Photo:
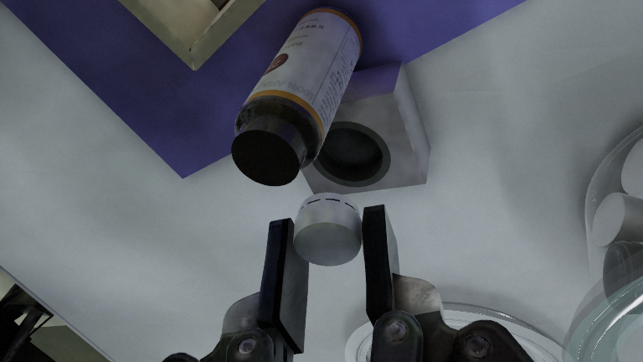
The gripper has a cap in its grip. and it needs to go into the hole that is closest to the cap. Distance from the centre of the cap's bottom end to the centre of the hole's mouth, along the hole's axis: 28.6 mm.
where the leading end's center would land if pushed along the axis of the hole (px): (346, 160)
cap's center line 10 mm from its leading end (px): (327, 237)
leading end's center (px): (329, 214)
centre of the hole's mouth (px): (348, 156)
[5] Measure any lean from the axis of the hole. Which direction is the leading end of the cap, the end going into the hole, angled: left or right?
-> left
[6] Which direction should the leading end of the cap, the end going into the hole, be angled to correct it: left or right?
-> right
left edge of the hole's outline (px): (316, 145)
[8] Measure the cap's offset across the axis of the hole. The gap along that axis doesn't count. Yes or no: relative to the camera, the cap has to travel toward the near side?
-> Yes
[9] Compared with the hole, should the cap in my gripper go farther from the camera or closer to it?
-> It should go closer to the camera.
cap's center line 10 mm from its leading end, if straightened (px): (321, 237)
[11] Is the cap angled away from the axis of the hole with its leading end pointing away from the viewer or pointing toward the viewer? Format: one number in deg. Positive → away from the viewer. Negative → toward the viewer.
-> 3
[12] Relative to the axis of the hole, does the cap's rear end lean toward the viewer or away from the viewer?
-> toward
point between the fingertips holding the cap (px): (331, 229)
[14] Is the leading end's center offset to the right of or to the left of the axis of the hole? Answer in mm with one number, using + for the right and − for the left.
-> 0
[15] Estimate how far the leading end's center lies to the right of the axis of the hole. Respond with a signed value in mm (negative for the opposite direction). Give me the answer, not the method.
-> 0
